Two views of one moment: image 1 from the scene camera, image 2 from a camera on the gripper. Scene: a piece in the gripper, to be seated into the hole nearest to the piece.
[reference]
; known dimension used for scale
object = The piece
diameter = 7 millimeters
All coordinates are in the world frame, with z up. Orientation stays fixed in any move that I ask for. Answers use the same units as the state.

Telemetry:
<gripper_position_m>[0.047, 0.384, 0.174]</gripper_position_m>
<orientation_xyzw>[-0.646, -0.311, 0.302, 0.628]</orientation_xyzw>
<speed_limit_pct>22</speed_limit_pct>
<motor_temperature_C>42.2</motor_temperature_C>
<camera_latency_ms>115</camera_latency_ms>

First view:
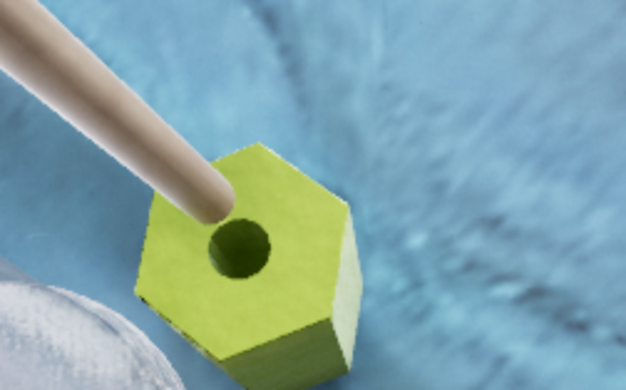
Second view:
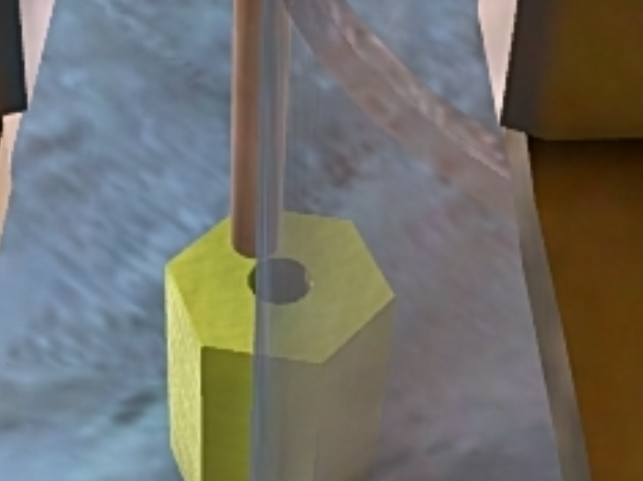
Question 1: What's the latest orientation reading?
[-0.646, -0.311, 0.302, 0.628]
